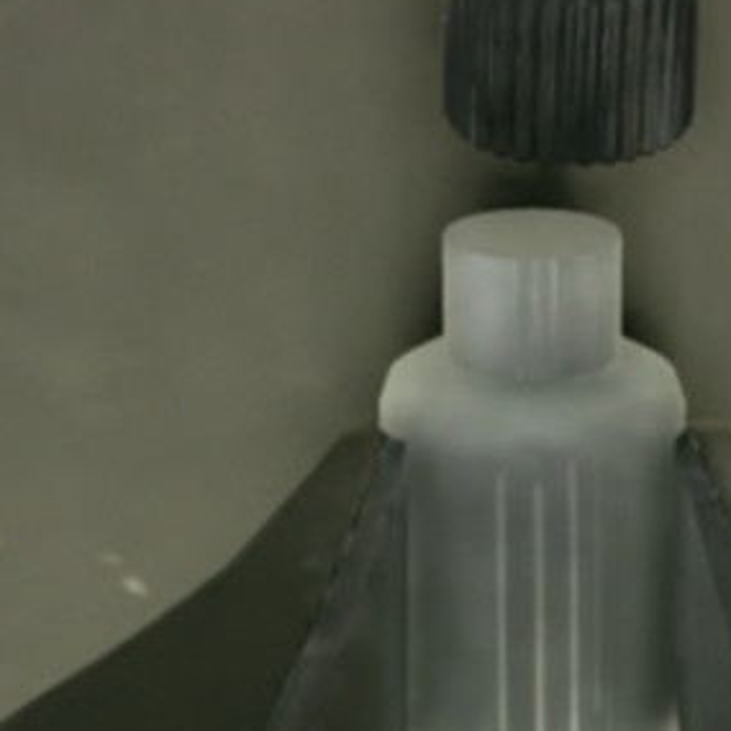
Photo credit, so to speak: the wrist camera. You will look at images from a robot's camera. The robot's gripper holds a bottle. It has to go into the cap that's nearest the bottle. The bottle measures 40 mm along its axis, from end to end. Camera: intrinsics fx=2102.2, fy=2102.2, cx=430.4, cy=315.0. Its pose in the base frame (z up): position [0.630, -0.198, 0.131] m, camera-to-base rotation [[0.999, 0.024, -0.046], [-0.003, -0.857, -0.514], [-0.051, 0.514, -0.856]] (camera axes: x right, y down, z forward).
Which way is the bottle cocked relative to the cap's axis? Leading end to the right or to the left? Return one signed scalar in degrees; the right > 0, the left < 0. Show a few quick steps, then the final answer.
Leading end at (531, 233)
30 mm back along its center line: (531, 637)
If it were straight, that would be at (523, 590)
The difference has a component of 10.0 px to the right
At about 13.79 px/mm, that's 10.0 / 13.79 = 0.7 mm
Its rear end leans asin(0.7 / 30) = 1° that way, so its leading end points to the left
Answer: -1
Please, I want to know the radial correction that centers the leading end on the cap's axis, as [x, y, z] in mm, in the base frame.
[2.1, 0.0, 2.9]
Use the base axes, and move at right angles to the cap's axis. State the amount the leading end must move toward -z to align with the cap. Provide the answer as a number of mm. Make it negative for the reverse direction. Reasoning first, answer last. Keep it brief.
Move to the right ≈ 2.1 mm, along [1.00, 0.00, 0.01]
Move further from the camera ≈ -2.9 mm, along [0.01, 0.00, -1.00]
z: 2.1 × 0.01 + -2.9 × -1.0 = 2.9 mm
Answer: -2.9
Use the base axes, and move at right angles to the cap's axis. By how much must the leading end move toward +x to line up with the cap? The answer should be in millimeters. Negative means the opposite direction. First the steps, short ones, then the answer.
Move to the right ≈ 2.1 mm, along [1.00, 0.00, 0.01]
Move further from the camera ≈ -2.9 mm, along [0.01, 0.00, -1.00]
x: 2.1 × 1.0 + -2.9 × 0.01 = 2.1 mm
Answer: 2.1
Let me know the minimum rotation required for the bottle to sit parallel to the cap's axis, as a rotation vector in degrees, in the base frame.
[12, 0, -1]
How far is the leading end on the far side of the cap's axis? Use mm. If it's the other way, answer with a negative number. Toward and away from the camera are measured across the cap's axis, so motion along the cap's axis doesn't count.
2.9
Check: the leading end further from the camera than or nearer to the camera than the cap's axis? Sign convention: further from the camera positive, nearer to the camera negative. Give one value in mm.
2.9
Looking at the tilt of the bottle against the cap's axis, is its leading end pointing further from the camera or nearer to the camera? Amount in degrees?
12° further
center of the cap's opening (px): (567, 117)
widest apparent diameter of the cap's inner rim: 203 px
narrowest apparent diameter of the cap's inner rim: 87 px
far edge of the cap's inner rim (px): (568, 75)
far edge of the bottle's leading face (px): (533, 209)
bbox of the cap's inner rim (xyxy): [467, 75, 669, 162]
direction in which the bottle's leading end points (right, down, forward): [-0.01, -0.95, -0.32]
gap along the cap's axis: 10.0 mm
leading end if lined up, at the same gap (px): (562, 255)
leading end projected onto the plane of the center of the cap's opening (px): (535, 97)
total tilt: 12°
